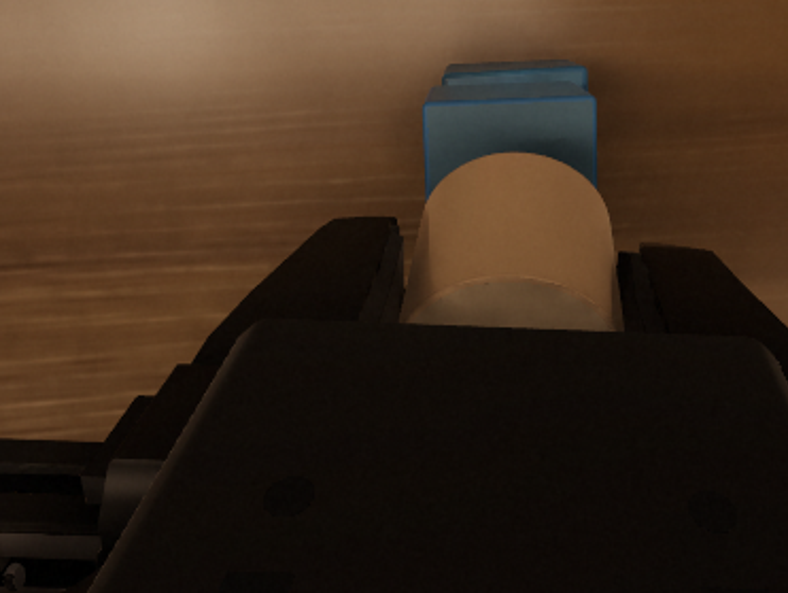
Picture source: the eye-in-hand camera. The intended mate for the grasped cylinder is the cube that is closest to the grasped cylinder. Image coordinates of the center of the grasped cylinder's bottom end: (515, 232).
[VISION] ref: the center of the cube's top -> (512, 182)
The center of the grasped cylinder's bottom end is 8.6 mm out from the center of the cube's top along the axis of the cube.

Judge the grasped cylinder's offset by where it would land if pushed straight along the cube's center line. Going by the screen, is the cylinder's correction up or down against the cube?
The correction is up on the screen.
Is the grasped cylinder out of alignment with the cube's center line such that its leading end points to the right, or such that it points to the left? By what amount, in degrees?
Right, 5 degrees
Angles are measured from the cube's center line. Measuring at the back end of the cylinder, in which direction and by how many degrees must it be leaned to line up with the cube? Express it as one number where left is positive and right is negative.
-5°
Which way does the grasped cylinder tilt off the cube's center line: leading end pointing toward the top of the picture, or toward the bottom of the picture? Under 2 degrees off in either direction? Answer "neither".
Up
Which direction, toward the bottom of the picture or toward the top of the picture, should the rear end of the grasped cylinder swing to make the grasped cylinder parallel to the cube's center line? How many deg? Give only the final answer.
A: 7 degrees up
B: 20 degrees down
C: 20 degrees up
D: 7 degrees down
C
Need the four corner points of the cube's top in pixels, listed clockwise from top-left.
(419, 100), (597, 94), (600, 260), (427, 269)
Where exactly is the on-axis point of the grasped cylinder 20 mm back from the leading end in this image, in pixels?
(512, 321)
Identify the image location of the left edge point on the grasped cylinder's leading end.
(421, 230)
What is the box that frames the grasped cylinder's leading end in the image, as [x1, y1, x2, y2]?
[421, 150, 610, 305]
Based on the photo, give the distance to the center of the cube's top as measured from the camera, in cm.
12.8 cm
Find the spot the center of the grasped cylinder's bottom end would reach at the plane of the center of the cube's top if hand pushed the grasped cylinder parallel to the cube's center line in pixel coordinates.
(512, 218)
